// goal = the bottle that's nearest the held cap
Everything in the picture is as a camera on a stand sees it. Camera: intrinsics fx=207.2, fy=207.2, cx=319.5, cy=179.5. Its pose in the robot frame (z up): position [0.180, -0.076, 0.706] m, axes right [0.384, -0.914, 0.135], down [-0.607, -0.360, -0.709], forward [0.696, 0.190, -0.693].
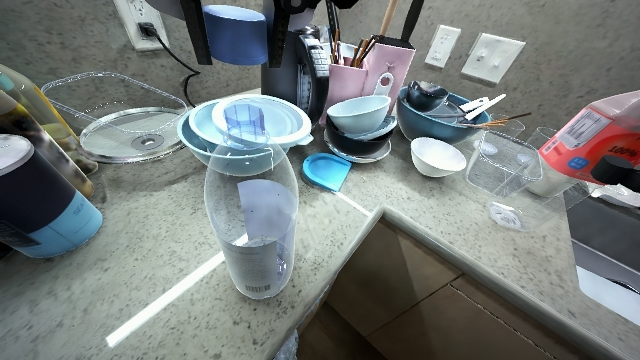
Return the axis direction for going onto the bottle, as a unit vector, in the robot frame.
[0.00, 0.00, -1.00]

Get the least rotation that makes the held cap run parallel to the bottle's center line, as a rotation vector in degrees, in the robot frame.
[-3, 1, 0]

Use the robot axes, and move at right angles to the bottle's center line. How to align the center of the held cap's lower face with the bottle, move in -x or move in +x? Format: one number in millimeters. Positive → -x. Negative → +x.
4.2

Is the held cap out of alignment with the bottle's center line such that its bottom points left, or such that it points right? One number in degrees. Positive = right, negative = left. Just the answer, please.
-1

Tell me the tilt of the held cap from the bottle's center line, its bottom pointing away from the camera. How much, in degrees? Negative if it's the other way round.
3

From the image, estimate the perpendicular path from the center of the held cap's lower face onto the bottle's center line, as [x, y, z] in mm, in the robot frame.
[-4.2, -1.5, 0.0]

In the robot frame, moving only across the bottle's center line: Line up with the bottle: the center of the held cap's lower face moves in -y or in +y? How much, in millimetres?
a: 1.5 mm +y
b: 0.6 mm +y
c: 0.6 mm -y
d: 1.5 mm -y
d

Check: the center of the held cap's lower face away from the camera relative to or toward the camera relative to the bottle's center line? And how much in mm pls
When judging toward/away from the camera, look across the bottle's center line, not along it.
Away, 4.2 mm

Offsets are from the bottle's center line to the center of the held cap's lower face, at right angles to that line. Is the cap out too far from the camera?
Yes
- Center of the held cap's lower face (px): (239, 55)
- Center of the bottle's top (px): (244, 112)
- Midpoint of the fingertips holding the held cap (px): (239, 51)
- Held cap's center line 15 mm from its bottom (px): (236, 21)
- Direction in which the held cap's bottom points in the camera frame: [-0.17, 0.68, 0.71]
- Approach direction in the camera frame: [-0.14, 0.71, 0.69]
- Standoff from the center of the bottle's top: 31.2 mm
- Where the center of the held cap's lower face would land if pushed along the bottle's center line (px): (246, 109)
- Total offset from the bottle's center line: 4.5 mm
